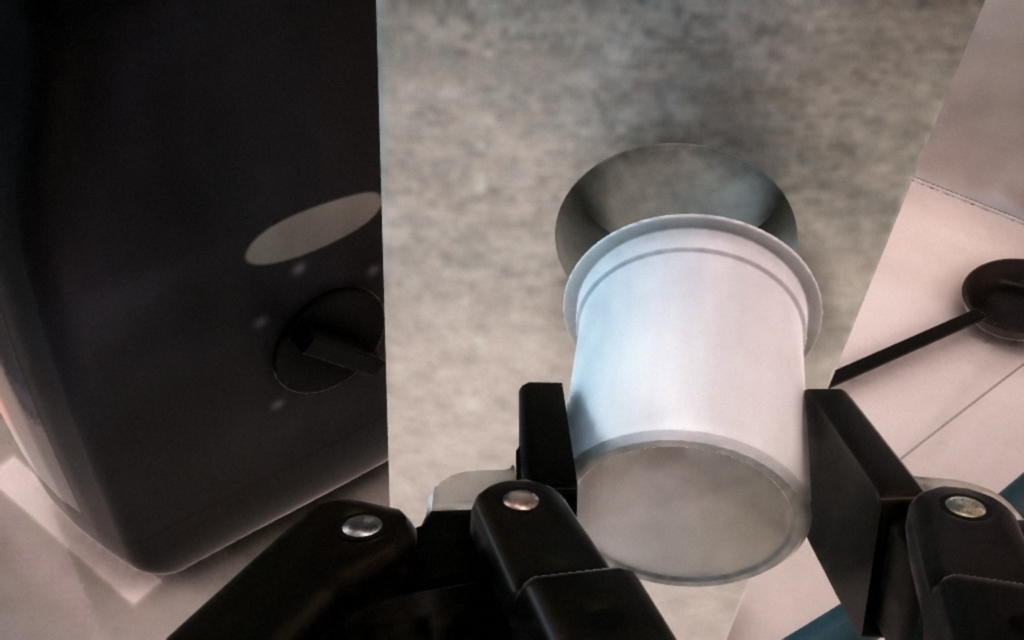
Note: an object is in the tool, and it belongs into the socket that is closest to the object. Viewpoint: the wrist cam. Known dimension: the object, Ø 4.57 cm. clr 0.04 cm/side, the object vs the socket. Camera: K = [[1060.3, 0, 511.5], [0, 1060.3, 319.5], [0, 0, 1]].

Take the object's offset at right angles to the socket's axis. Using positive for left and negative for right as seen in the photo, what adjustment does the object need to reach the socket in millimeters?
+3.7 mm
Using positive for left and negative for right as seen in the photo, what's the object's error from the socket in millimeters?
-3.7 mm
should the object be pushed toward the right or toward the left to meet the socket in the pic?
toward the left
